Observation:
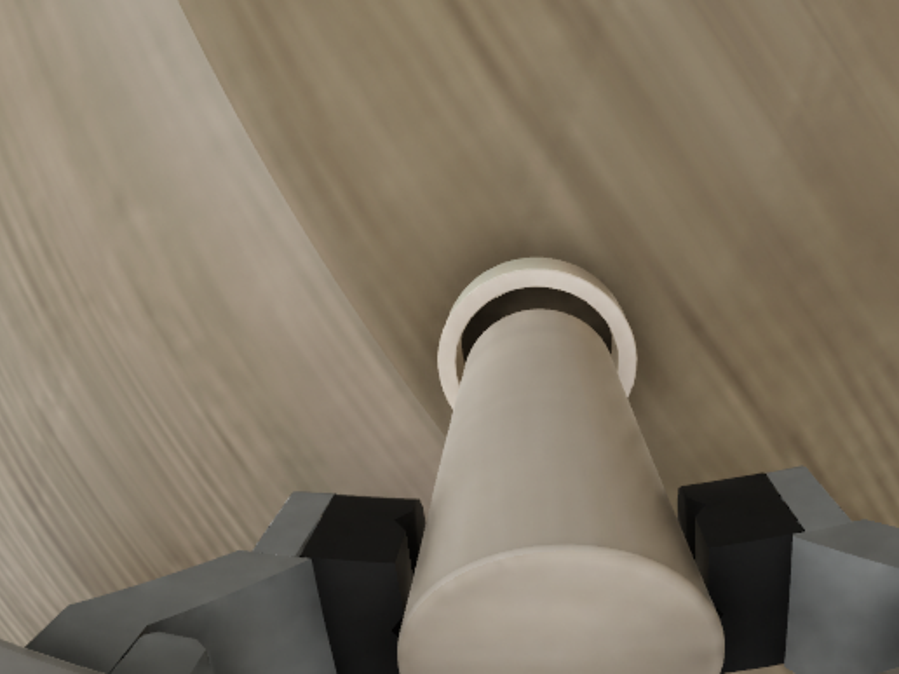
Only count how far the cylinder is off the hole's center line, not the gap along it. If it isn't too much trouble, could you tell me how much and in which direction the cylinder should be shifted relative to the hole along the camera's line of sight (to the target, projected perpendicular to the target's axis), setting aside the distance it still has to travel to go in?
2 mm toward the camera
